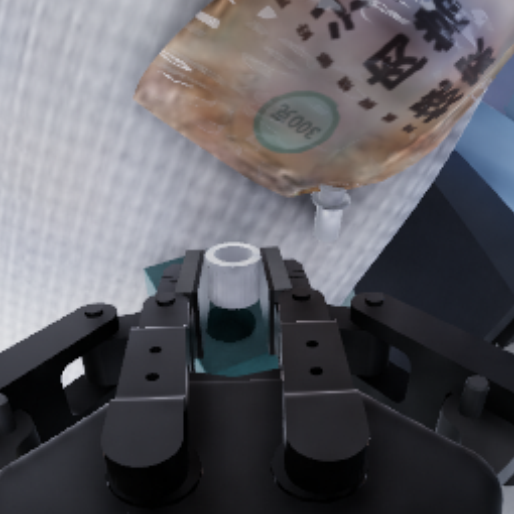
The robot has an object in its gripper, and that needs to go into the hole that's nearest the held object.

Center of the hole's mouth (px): (229, 322)
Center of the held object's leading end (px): (234, 296)
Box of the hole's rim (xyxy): [202, 303, 255, 342]
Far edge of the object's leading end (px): (234, 283)
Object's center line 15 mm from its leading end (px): (233, 257)
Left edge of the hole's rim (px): (202, 321)
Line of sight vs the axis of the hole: 43°
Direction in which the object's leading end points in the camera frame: [0.01, 0.96, 0.29]
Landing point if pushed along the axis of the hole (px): (233, 323)
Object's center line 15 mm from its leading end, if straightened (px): (234, 263)

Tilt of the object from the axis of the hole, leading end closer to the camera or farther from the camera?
Closer

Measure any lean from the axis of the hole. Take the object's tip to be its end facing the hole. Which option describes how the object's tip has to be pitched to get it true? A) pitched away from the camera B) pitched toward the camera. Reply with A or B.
A

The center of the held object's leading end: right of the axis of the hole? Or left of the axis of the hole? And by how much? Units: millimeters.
Right, 1.7 mm

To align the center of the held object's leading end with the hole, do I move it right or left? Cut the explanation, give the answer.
Left

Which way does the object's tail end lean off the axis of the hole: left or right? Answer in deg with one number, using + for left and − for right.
1
